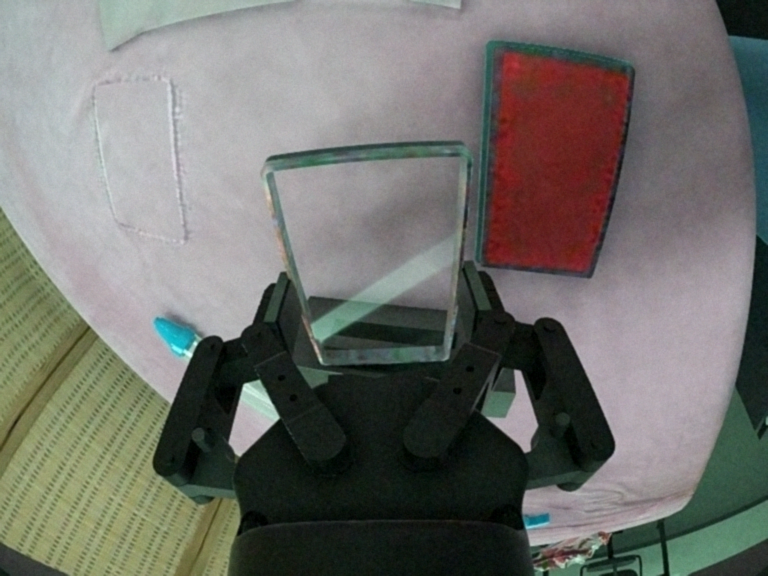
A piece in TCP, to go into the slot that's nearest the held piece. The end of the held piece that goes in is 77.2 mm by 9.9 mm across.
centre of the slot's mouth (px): (386, 363)
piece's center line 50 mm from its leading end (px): (382, 300)
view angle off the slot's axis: 40 deg
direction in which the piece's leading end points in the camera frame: [0.02, 0.71, 0.71]
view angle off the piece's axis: 34 deg
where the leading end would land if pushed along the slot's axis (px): (384, 359)
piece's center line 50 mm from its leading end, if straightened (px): (382, 291)
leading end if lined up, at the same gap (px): (386, 361)

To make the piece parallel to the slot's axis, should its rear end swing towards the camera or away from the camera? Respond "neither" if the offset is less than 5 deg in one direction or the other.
away

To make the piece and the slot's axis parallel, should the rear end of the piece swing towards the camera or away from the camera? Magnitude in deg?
away, 7 deg

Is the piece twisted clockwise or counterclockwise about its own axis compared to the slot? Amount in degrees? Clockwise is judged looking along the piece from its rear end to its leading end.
counterclockwise, 12 deg

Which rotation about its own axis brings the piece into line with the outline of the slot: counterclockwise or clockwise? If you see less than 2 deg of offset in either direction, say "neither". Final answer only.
clockwise

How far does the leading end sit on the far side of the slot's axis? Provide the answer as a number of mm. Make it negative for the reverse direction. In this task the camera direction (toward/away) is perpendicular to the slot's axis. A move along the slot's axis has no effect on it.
+3.3

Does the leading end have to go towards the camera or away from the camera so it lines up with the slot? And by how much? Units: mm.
towards, 3.3 mm
